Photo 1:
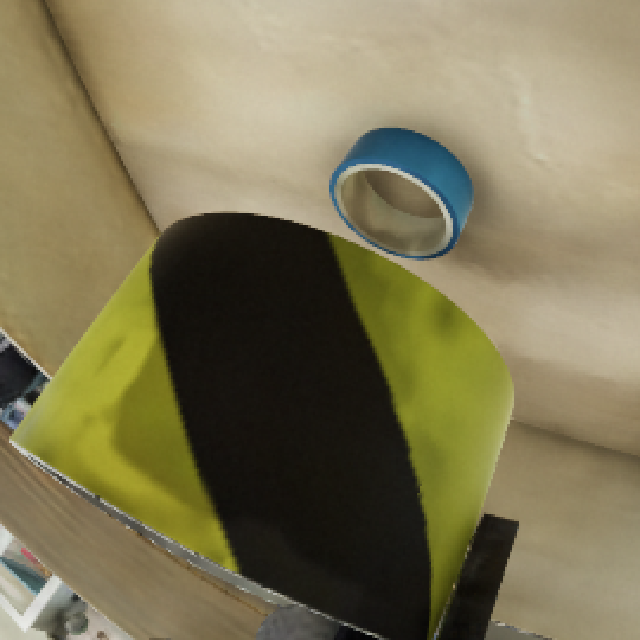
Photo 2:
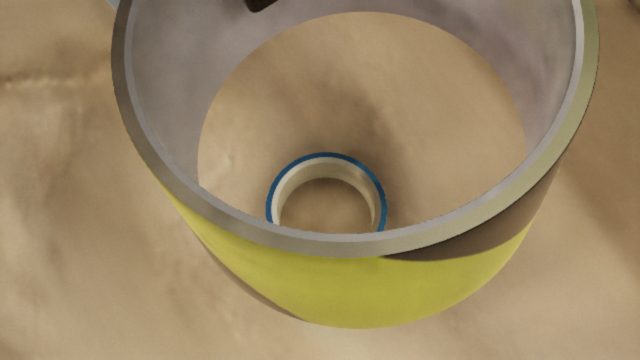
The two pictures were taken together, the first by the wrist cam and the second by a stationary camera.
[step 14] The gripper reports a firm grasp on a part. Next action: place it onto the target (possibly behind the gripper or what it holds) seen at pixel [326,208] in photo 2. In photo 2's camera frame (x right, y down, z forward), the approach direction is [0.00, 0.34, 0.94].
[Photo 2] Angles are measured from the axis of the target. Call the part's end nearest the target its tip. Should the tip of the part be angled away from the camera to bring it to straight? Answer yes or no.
yes

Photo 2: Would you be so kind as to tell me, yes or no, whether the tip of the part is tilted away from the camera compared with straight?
No
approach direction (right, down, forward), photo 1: [0.47, -0.67, 0.58]
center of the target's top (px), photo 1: (392, 212)
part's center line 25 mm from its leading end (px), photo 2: (354, 99)
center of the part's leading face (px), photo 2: (359, 149)
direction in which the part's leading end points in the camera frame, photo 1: [0.40, -0.65, 0.64]
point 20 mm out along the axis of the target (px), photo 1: (355, 275)
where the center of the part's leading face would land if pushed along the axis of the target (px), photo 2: (352, 198)
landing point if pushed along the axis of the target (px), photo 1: (390, 233)

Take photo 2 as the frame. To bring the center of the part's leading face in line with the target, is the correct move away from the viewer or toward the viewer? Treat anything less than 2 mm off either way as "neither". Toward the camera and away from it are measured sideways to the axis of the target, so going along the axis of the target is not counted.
toward

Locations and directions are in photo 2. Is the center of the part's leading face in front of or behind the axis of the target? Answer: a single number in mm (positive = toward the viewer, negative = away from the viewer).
-3.6

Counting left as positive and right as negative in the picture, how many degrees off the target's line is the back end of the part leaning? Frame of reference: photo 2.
5°

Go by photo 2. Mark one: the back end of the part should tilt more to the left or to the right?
right
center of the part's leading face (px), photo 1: (320, 353)
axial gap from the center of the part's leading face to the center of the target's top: 37.2 mm
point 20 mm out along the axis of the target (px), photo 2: (326, 184)
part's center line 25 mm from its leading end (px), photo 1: (269, 450)
